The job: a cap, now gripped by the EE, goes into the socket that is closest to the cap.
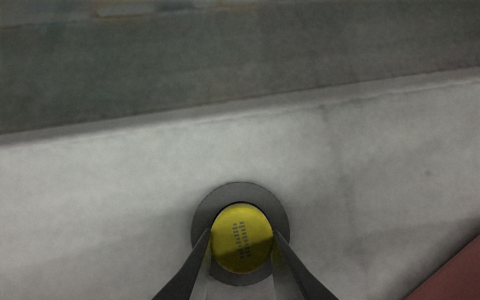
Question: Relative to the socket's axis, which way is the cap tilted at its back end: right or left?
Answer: left
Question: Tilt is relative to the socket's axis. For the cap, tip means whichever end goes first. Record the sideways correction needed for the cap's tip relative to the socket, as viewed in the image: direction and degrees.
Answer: Left, 5°
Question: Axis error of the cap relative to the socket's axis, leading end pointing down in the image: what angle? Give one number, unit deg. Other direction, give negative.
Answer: -1
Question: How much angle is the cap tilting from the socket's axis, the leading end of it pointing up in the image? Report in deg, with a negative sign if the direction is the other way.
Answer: 1
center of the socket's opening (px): [241, 232]
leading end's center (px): [241, 231]
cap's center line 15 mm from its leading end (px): [241, 238]
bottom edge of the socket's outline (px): [241, 264]
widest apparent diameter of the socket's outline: 64 px
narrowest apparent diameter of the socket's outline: 60 px
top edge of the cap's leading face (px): [241, 202]
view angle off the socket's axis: 12°
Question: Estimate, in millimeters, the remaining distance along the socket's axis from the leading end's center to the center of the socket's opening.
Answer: Can't tell exactly from nearly end-on: about 0 to 13 mm. A look from the side would settle it.
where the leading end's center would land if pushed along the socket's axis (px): [241, 231]
